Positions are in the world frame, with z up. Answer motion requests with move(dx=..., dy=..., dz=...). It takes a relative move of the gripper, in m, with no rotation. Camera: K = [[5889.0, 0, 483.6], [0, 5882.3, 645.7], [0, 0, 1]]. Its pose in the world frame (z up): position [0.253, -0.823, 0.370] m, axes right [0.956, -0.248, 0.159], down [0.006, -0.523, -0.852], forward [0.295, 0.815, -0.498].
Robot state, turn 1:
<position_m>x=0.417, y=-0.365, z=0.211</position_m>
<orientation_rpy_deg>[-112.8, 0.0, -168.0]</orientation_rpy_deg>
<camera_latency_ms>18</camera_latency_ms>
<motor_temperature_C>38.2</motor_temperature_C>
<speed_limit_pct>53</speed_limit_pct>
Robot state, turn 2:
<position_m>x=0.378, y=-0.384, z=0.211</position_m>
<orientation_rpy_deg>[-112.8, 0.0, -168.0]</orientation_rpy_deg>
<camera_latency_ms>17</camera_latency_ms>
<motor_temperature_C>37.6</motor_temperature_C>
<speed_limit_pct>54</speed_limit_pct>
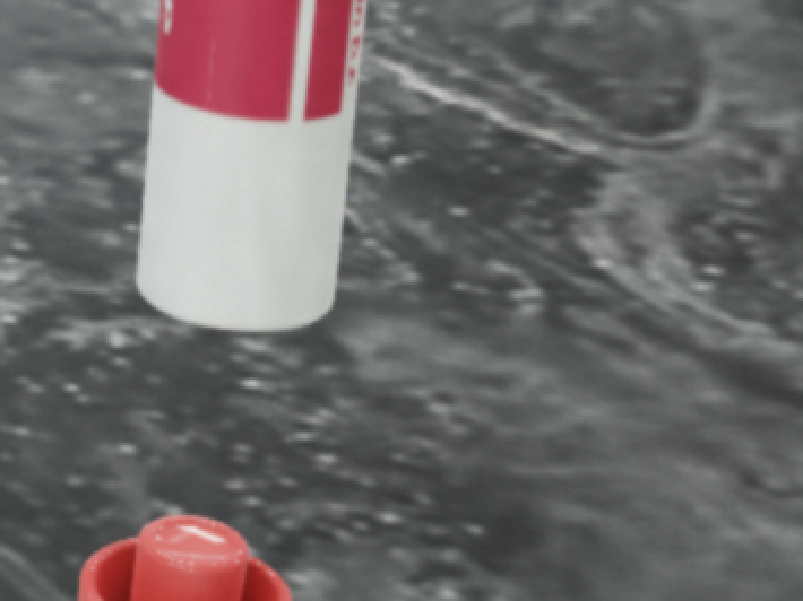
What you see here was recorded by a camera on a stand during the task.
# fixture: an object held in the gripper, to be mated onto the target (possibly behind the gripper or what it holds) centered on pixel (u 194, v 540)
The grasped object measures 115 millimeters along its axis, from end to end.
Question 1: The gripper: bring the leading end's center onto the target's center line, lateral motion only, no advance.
move(dx=-0.001, dy=-0.003, dz=0.000)
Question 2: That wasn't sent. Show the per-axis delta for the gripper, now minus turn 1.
x=-0.039, y=-0.019, z=0.000
